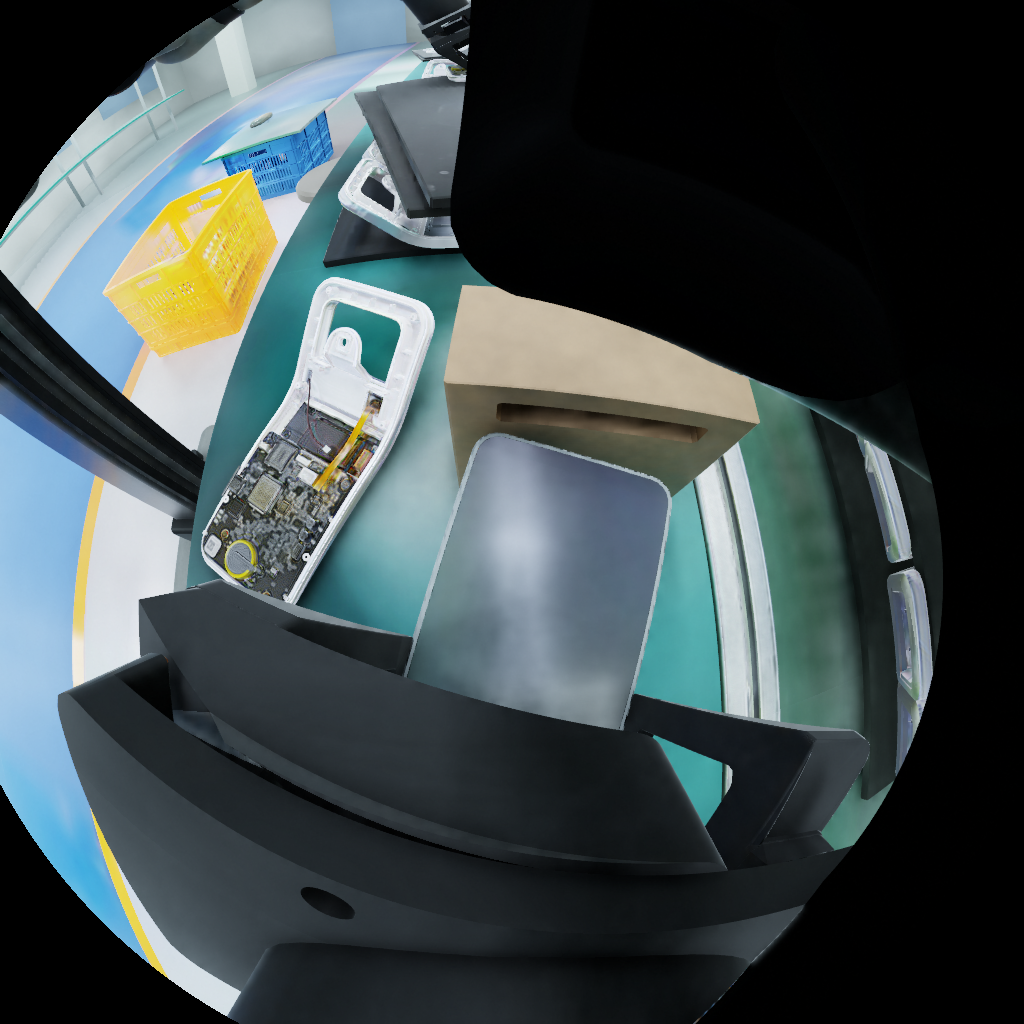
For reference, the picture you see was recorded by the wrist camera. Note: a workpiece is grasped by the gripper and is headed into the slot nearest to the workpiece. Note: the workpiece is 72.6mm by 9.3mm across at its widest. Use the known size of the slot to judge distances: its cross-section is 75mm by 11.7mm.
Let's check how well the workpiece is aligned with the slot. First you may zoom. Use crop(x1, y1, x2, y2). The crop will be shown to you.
crop(400, 380, 840, 820)
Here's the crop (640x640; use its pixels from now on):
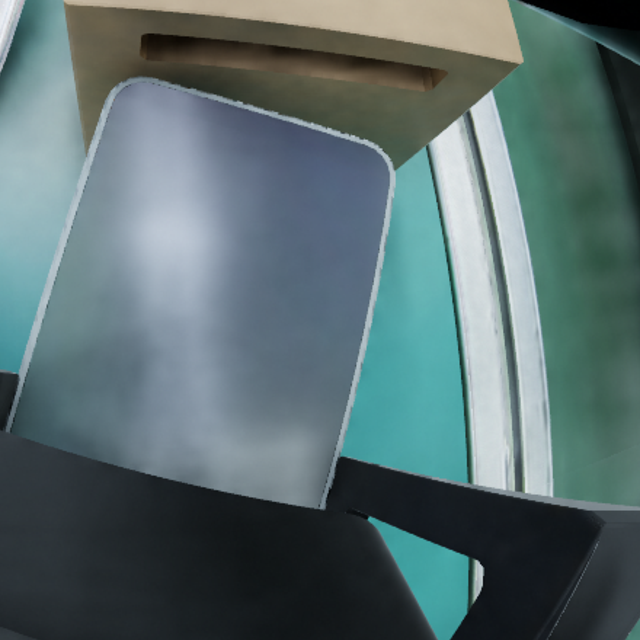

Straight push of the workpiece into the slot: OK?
Not yet. Swing the workpiece's tail end 12° right, pivoting on its leading end. Move the workpiece 10.3 mm right and 10.4 mm to the near side. Then guide it straight in.

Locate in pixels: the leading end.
(259, 114)

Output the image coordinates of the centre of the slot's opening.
(300, 62)

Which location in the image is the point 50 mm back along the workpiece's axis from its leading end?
(210, 314)

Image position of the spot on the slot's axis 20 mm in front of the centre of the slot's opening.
(304, 140)

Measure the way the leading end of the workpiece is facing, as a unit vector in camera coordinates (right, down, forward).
[0.26, -0.92, 0.28]

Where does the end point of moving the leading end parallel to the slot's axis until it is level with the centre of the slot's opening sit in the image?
(259, 84)
